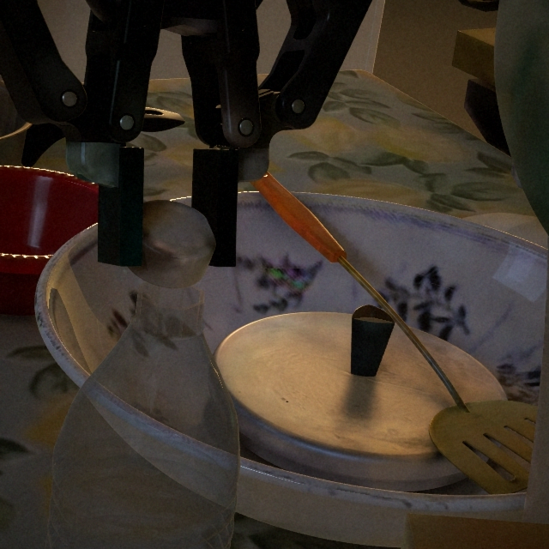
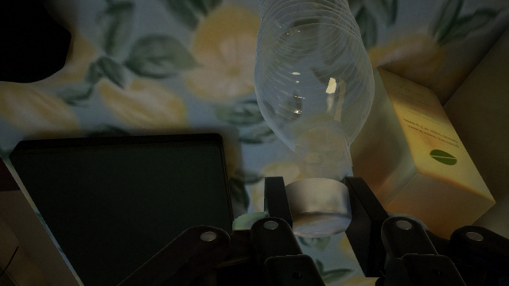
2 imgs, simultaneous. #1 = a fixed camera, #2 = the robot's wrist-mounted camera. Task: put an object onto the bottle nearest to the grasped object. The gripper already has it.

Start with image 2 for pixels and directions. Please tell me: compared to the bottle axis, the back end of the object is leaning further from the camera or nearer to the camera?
further
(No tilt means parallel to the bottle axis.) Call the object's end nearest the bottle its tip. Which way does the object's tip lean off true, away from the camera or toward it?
Toward
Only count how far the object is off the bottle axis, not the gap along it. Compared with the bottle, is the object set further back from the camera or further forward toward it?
Further back
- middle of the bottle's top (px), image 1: (171, 293)
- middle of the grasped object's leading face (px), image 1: (162, 259)
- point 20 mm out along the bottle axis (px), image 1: (177, 237)
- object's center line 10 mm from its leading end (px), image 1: (170, 236)
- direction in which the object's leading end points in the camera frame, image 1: [-0.30, 0.72, 0.63]
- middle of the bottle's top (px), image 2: (324, 165)
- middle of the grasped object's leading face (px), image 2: (313, 192)
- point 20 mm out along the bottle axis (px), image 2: (329, 200)
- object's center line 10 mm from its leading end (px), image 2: (315, 216)
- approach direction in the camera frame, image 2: [0.04, -0.63, 0.77]
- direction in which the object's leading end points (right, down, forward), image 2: [-0.01, -0.85, 0.53]
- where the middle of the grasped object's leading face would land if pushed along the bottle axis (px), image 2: (311, 169)
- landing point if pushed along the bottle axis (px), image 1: (158, 298)
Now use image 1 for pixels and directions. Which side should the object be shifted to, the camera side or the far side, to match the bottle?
The far side, 4.7 mm.
